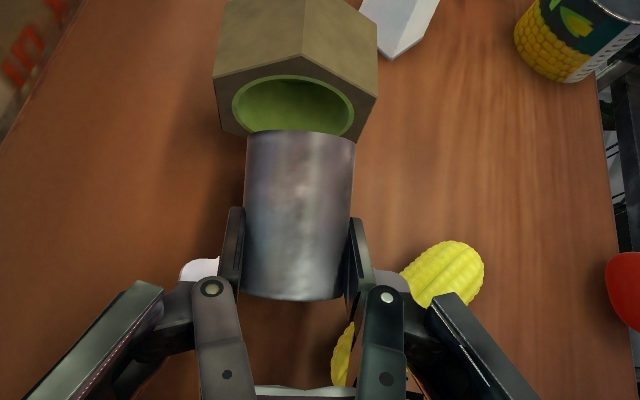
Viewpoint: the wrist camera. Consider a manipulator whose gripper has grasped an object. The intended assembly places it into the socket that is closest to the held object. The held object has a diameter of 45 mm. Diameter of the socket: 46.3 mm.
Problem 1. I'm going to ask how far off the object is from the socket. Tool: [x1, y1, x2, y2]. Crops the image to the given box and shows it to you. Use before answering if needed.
[110, 30, 440, 360]
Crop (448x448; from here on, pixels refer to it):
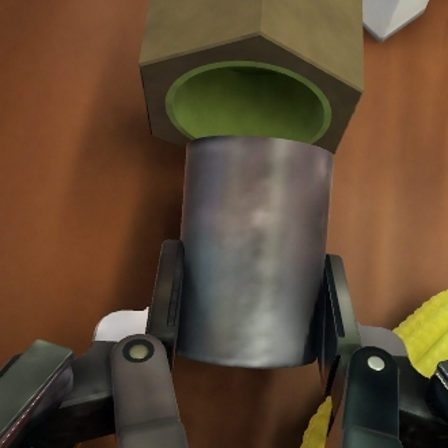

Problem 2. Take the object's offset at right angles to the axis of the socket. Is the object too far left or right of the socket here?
right

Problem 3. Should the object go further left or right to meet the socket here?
left

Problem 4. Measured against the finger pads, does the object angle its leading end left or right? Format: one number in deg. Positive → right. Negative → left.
-0.3

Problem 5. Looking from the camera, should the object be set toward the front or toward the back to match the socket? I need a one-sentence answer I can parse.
It should be set toward the front.

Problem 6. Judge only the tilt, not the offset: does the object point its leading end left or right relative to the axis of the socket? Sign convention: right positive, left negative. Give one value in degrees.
0.6

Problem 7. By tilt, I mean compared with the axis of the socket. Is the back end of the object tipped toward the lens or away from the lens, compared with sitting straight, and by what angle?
Away from the lens, 18.5°

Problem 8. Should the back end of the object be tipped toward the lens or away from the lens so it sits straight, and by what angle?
Toward the lens, 18.5°
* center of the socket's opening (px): (248,115)
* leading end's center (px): (261,152)
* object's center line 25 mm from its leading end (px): (254,234)
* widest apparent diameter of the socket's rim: 153 px
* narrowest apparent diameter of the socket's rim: 87 px
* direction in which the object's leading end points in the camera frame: [0.08, -1.00, 0.06]
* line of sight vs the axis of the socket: 56.3°
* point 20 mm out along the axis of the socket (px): (244,173)
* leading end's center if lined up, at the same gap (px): (246,145)
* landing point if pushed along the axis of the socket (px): (262,123)
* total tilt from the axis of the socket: 18.5°
